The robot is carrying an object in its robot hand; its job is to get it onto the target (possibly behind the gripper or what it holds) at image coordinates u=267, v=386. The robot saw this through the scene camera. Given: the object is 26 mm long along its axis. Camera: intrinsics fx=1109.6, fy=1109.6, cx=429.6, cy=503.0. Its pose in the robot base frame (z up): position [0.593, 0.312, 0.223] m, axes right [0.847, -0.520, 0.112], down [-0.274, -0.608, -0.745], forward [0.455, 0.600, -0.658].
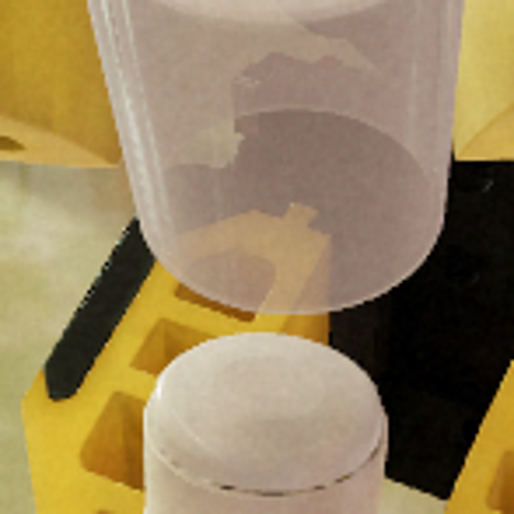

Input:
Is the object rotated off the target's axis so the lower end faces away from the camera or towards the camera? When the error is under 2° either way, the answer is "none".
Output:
away

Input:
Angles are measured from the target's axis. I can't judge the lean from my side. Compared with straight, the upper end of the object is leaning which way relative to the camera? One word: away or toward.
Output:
toward
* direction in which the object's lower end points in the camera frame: [-0.05, 0.53, 0.85]
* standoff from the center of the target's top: 15.8 mm
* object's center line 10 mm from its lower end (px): (286, 103)

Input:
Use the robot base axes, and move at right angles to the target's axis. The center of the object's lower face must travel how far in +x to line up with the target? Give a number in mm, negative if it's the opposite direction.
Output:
-3.6

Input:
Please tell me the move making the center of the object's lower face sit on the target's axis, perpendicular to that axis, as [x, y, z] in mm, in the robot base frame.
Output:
[-3.6, -3.0, 0.0]

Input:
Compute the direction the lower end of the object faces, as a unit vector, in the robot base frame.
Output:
[0.20, 0.21, -0.96]

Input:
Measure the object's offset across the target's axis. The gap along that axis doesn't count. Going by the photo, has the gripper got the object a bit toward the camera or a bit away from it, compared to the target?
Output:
A bit away from the camera, 4.3 mm.

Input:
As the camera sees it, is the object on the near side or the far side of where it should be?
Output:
the far side
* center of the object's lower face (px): (293, 203)

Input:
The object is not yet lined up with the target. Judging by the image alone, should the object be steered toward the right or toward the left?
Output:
Toward the left
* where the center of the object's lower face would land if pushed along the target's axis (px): (288, 359)

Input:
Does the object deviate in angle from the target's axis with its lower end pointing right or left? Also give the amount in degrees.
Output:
5° right

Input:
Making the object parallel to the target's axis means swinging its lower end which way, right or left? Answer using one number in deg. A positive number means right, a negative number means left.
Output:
-5
